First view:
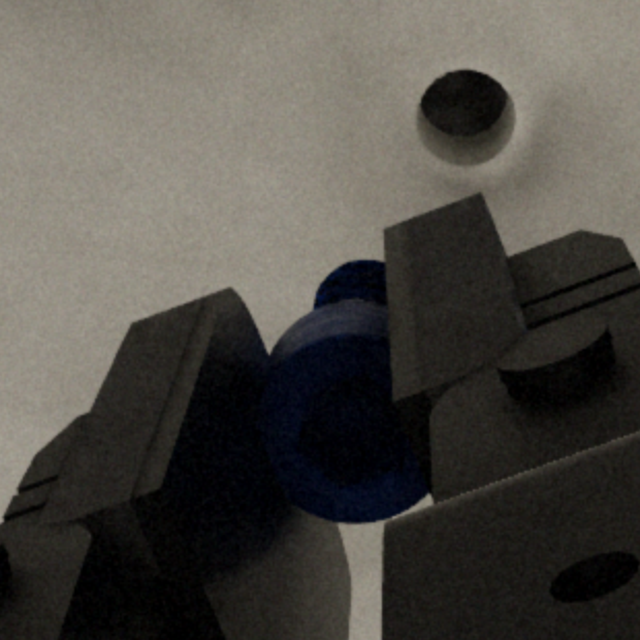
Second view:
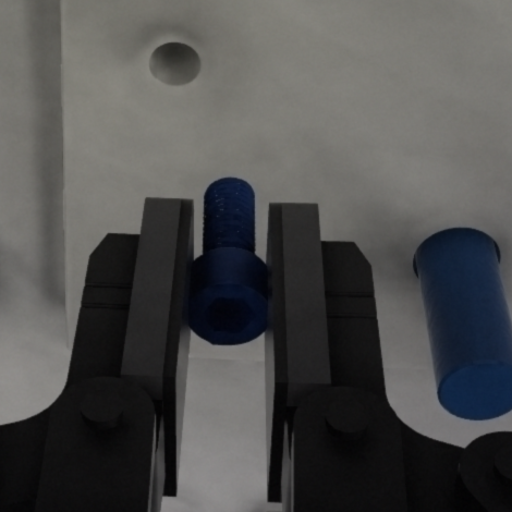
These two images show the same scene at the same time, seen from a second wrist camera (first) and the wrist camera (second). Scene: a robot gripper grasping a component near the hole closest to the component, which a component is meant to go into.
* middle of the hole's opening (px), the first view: (465, 118)
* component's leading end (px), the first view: (366, 307)
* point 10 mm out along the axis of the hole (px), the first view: (468, 140)
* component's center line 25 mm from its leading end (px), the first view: (354, 423)
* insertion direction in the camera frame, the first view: [0.03, -0.21, 0.98]
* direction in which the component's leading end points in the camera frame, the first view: [0.04, -0.20, 0.98]
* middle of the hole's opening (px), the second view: (174, 65)
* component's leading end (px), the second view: (229, 195)
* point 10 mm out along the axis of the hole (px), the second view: (172, 96)
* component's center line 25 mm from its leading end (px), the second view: (228, 308)
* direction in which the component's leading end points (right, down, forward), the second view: [0.05, -0.65, 0.76]
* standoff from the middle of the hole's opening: 41.1 mm
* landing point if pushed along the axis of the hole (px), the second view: (230, 52)
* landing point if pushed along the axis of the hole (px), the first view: (378, 180)
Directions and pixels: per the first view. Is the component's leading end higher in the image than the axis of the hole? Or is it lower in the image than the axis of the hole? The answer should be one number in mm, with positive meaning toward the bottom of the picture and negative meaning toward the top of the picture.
+6.1
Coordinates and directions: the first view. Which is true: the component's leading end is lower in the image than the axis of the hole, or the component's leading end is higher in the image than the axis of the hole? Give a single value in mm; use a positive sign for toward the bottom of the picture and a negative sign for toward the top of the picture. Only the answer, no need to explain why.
+6.1
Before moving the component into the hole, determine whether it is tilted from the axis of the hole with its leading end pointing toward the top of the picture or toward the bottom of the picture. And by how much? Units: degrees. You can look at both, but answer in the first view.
down, 1°
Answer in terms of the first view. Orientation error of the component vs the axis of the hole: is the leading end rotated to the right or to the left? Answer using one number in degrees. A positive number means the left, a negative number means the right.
0
